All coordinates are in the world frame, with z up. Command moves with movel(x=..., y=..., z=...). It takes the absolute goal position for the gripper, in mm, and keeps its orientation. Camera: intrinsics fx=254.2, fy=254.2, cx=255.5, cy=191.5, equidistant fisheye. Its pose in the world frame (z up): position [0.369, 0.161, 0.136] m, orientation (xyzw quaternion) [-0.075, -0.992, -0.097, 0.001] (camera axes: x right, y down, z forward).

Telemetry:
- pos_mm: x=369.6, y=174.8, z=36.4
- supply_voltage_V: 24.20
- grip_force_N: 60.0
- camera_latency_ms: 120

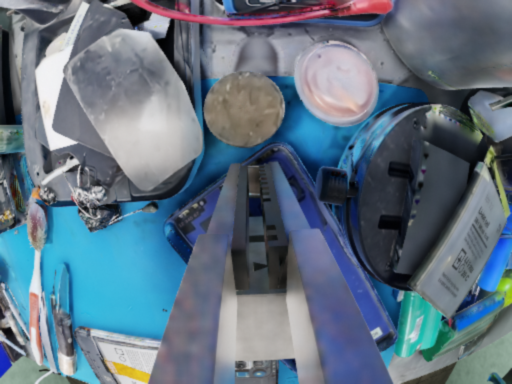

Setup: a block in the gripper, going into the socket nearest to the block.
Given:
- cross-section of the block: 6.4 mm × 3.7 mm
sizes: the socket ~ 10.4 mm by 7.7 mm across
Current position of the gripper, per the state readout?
x=369.6, y=174.8, z=36.4
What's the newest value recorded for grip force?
60.0 N
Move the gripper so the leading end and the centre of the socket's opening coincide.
movel(x=371.4, y=192.0, z=37.2)
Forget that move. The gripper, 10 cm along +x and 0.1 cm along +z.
movel(x=469.6, y=174.8, z=37.4)
